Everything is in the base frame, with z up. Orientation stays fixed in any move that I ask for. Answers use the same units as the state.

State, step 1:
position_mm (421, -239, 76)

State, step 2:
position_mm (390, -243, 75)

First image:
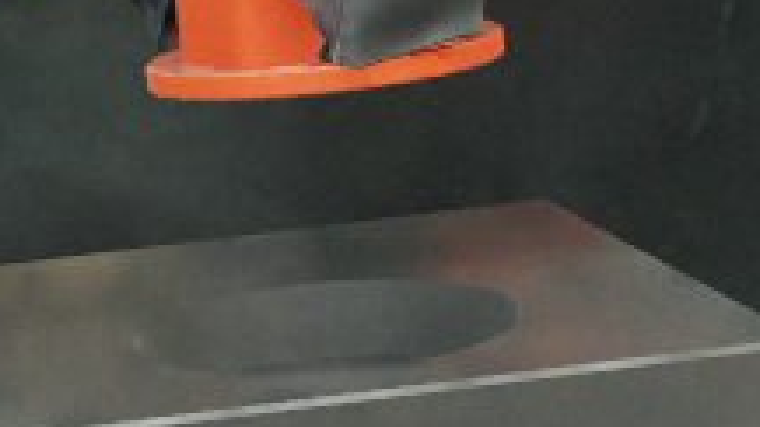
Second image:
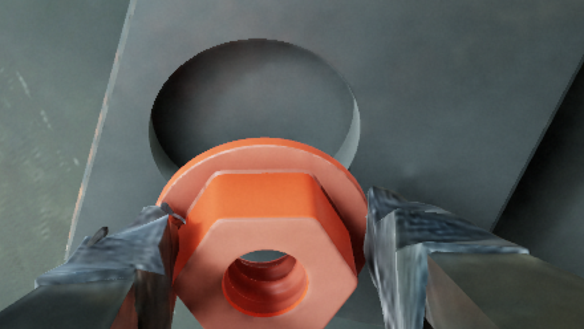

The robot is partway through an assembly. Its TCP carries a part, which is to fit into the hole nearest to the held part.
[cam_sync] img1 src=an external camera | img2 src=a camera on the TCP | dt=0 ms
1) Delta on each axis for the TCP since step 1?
(-31, -4, -1)
